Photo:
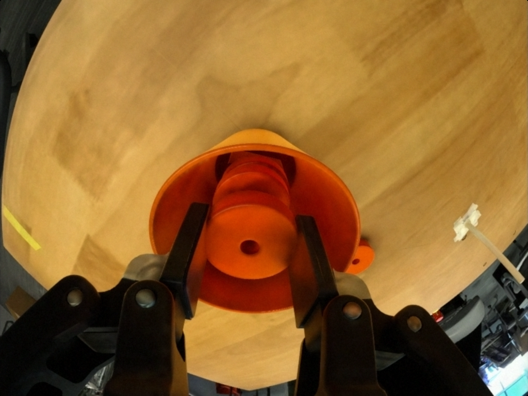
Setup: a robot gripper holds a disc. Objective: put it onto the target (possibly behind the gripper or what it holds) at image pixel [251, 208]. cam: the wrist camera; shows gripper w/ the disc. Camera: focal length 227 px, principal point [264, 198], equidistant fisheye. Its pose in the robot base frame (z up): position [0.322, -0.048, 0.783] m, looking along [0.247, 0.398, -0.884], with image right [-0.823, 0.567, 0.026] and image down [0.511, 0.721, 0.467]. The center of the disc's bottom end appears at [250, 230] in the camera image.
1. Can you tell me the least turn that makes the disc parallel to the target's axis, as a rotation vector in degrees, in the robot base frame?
[1, -1, 0]

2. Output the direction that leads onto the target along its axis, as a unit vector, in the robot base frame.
[0.00, 0.00, -1.00]

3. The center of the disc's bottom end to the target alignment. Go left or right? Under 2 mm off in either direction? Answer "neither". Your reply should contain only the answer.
neither
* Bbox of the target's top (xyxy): [212, 171, 290, 239]
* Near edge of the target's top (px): [253, 171]
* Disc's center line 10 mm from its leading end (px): [249, 247]
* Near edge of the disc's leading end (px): [252, 189]
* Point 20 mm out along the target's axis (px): [250, 234]
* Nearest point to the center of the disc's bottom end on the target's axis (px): [250, 230]
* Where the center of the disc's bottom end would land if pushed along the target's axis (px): [251, 208]
